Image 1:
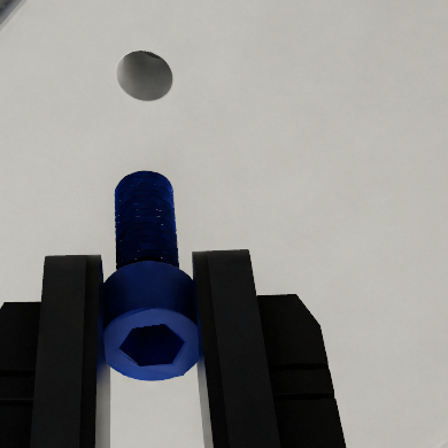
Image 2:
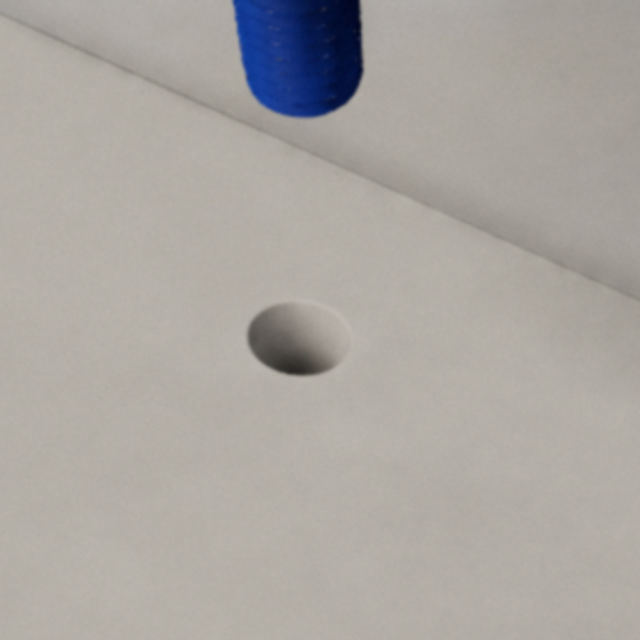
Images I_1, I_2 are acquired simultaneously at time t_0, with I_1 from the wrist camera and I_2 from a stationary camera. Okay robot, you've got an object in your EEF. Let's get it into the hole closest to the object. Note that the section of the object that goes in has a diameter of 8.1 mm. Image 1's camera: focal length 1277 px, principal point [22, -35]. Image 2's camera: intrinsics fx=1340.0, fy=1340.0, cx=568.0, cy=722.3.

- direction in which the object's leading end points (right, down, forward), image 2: [-0.12, 0.27, 0.95]
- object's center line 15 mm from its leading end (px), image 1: [147, 268]
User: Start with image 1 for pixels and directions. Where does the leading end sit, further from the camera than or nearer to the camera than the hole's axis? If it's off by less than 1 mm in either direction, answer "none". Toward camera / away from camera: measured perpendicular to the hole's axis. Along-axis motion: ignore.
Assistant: nearer
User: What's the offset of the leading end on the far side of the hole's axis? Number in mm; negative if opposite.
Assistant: -1.6
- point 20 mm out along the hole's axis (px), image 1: [117, 143]
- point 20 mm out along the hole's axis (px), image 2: [295, 146]
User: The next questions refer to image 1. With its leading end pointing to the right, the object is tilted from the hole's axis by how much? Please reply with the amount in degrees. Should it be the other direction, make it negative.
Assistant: -14
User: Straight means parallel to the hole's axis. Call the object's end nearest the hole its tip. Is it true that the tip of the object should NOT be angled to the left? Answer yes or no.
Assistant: yes
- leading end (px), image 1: [143, 191]
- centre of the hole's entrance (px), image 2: [299, 336]
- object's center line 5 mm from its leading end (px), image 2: [298, 13]
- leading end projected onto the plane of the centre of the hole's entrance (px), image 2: [308, 385]
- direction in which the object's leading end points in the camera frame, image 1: [0.05, -0.51, 0.86]
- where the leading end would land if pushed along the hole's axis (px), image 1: [181, 80]
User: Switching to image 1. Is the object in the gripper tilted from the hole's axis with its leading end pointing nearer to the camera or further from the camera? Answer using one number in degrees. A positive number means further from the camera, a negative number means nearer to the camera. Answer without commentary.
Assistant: -1
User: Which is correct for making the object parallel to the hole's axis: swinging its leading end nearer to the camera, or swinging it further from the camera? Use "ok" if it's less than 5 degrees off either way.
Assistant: ok
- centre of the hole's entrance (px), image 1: [144, 76]
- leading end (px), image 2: [303, 69]
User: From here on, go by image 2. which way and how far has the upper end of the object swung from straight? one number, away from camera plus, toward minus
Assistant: -14°
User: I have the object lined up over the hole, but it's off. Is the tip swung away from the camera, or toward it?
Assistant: Away from the camera.
